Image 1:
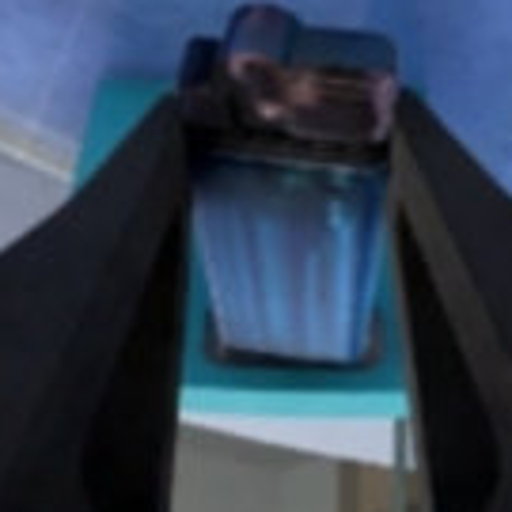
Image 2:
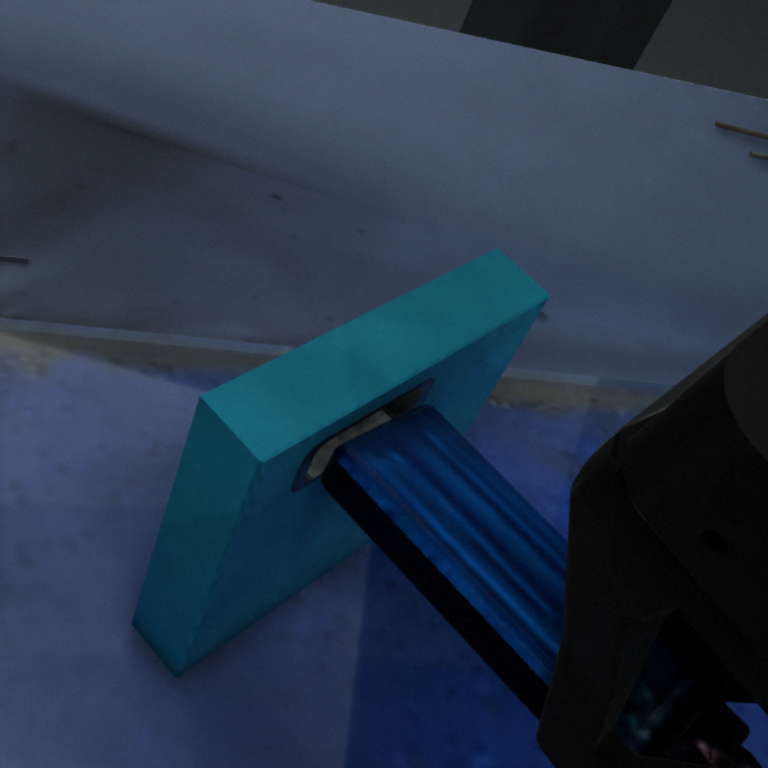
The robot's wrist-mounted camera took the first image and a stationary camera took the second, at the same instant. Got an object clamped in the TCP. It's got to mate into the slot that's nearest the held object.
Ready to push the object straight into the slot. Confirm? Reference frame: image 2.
Not yet. Roll the object 7° counterclockwise, as seen from its rear end. Then push it straight in.

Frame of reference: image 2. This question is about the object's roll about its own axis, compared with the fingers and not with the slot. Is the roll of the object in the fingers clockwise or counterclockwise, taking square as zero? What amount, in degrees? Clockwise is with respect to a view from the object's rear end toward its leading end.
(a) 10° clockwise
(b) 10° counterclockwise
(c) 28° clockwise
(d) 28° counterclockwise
a
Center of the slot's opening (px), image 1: x=294, y=336
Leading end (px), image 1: x=292, y=334
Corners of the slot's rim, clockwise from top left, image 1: x=222, y=306, x=368, y=310, x=369, y=364, x=217, y=360
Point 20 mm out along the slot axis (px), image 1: x=292, y=291
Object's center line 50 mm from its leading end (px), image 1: x=289, y=201
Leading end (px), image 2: x=371, y=436
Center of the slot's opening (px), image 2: x=365, y=433
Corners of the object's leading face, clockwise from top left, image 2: x=332, y=443, x=427, y=395, x=406, y=430, x=311, y=480
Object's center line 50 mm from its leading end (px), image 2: x=570, y=643
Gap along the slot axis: 1.3 mm
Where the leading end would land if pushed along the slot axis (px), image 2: x=366, y=431
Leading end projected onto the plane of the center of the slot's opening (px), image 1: x=292, y=337

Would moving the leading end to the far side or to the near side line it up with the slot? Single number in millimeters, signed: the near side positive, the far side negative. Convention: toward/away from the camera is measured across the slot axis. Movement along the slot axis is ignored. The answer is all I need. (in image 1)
-0.3
